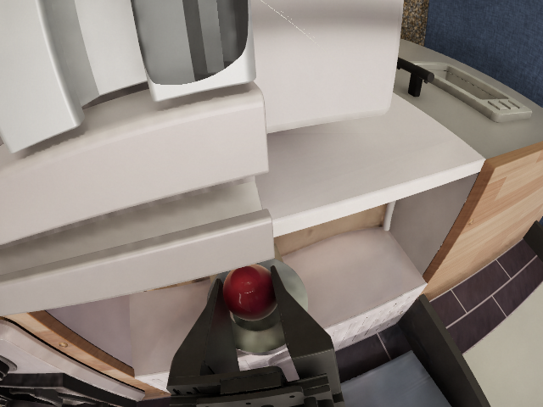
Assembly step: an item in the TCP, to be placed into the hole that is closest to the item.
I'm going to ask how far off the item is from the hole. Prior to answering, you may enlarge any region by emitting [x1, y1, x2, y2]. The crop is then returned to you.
[210, 240, 320, 350]
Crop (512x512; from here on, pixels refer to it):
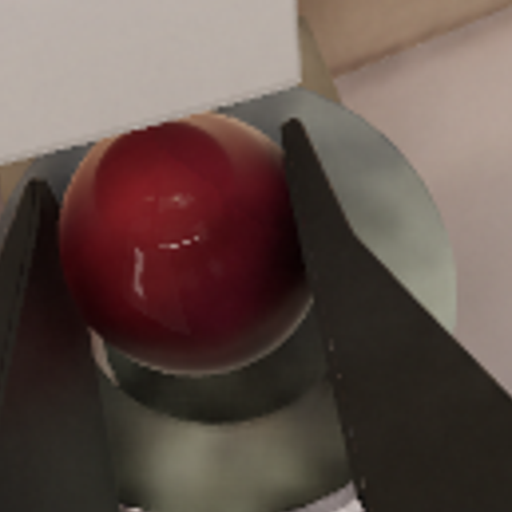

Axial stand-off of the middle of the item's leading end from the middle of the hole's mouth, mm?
Unclear from nearly end-on: about 0 to 20 mm. A side view would help.
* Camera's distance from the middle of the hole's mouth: 20.8 cm

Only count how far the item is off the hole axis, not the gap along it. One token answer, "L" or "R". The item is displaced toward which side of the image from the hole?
L

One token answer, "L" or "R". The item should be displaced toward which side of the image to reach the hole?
R
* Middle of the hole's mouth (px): [216, 288]
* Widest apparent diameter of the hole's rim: 281 px
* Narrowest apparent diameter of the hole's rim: 262 px
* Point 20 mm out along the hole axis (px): [205, 255]
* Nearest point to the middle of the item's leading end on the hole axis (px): [215, 285]

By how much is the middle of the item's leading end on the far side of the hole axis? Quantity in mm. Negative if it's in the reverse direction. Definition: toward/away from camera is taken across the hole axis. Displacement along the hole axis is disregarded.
5.7

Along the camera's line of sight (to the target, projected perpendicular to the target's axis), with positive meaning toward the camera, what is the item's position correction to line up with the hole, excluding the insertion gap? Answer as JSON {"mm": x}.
{"mm": 5.7}
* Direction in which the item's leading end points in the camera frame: [0.06, 0.55, 0.83]
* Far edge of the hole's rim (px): [174, 165]
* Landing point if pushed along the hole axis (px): [198, 257]
